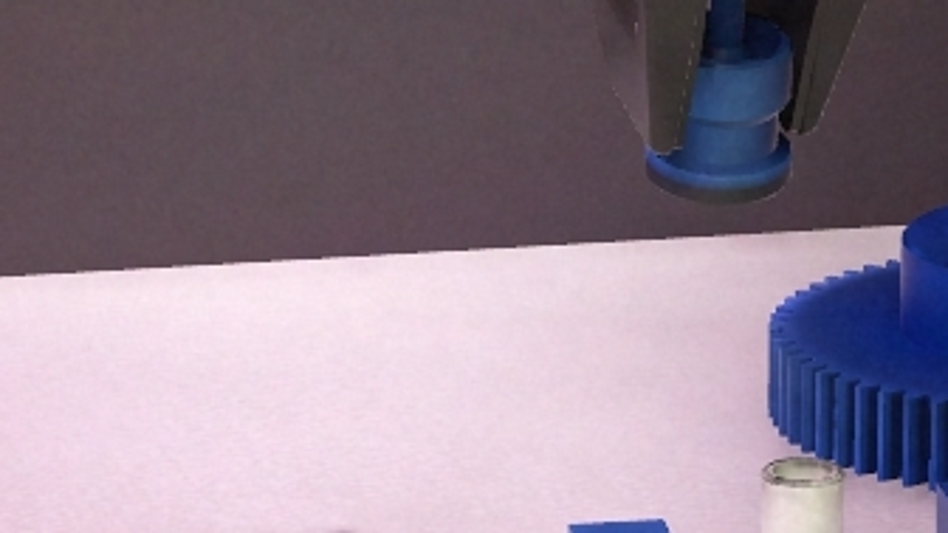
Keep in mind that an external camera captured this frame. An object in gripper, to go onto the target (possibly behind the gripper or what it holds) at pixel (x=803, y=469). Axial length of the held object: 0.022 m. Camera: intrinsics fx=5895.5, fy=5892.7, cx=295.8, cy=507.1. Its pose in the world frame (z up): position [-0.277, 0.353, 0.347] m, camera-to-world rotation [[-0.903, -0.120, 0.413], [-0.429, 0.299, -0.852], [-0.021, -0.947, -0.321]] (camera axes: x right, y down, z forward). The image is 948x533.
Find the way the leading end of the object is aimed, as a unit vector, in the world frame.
[0.12, -0.16, -0.98]
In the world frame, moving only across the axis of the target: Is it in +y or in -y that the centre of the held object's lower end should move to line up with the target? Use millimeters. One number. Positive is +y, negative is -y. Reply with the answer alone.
-5
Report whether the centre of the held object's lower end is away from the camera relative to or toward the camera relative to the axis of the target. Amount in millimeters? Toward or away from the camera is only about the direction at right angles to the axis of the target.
2 mm toward
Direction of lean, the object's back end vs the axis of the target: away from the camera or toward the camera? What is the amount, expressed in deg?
11° toward
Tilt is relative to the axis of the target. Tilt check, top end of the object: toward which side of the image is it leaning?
Right
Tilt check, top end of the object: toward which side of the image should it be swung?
Left
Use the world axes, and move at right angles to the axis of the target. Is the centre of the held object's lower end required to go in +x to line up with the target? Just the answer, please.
No
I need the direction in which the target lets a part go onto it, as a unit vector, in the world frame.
[0.00, 0.00, -1.00]
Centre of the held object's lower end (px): (717, 174)
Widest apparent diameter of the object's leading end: 148 px
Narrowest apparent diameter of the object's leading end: 66 px
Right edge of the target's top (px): (846, 469)
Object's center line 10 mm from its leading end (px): (723, 82)
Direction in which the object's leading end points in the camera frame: [-0.02, 0.87, 0.50]
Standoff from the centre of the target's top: 31 mm
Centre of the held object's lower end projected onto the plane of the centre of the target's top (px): (717, 476)
